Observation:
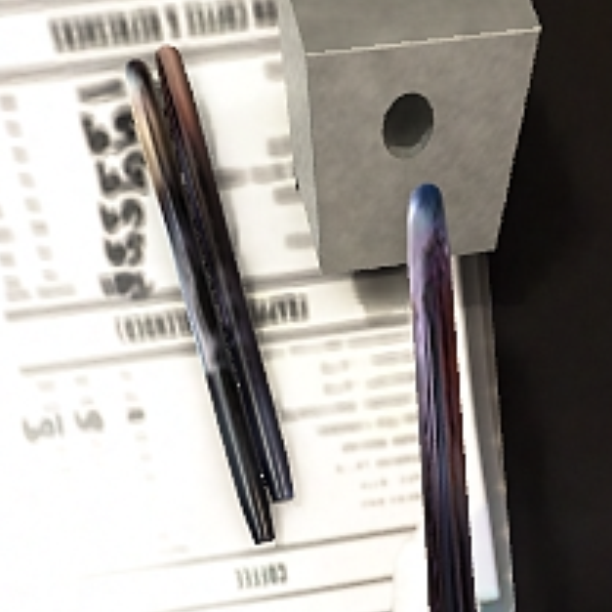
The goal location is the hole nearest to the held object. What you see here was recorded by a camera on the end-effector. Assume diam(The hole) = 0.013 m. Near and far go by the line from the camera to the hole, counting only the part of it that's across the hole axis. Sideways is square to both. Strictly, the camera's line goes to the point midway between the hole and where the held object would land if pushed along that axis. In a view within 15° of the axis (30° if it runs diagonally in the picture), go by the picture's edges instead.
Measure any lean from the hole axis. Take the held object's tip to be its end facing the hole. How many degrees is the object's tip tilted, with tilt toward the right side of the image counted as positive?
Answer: 11°
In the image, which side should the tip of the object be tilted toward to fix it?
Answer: Left
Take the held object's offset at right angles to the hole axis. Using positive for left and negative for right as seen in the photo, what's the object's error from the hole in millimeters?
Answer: +1 mm
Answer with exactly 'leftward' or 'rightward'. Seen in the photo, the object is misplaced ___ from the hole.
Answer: leftward
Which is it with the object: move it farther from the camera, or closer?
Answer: Move it farther from the camera, 3 mm.
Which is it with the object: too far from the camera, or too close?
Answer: Too close to the camera, 3 mm.
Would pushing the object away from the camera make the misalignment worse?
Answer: No
